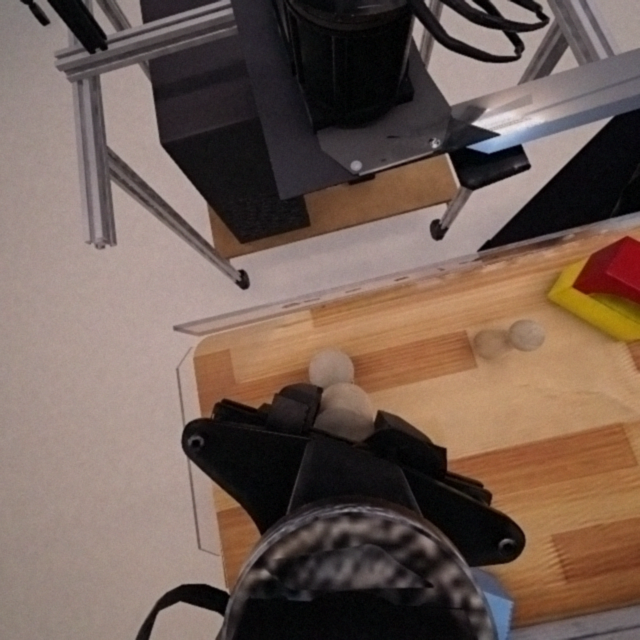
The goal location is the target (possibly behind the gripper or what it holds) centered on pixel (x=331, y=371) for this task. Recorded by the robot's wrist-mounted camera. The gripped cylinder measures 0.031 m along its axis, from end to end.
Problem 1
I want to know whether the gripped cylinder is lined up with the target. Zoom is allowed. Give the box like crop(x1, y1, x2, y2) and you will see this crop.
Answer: crop(210, 310, 430, 530)
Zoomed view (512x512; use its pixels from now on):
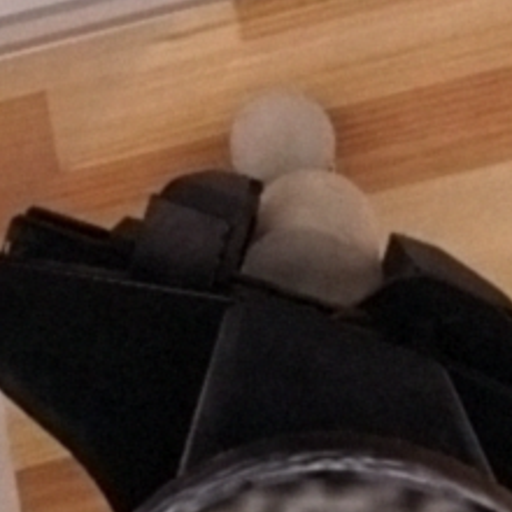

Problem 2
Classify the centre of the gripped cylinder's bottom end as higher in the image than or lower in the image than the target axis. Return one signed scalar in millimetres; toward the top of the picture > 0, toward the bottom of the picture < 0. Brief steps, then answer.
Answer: Leading end at (314, 225), target at (282, 143)
Gap along the axis ≈ 22.5 mm
Pushed straight on, it lands at (315, 218)
Its miss has a component of 74.9 px toward the bottom of the picture
Scale that way ≈ 3.84 px/mm
Offset = 74.9 / 3.84 = 19.5 mm
Final answer: -19.5

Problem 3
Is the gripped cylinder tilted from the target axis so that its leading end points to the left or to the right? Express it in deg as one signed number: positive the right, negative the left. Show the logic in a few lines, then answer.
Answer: Leading end at (314, 225)
20 mm back along its center line: (310, 268)
If it were straight, that would be at (312, 234)
The difference has a component of 2.6 px to the left
At about 4.87 px/mm, that's 2.6 / 4.87 = 0.5 mm
Its back end leans asin(0.5 / 20) = 1° that way, so its leading end points to the right
Final answer: +1

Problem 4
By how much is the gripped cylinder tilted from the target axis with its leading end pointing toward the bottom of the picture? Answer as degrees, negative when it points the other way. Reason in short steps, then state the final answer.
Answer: Leading end at (314, 225)
20 mm back along its center line: (310, 268)
If it were straight, that would be at (312, 234)
The difference has a component of 35.2 px toward the bottom of the picture
At about 5.06 px/mm, that's 35.2 / 5.06 = 7.0 mm
Its back end leans asin(7.0 / 20) = 20° that way, so its leading end points toward the top of the picture
Final answer: -20
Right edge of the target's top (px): (336, 143)
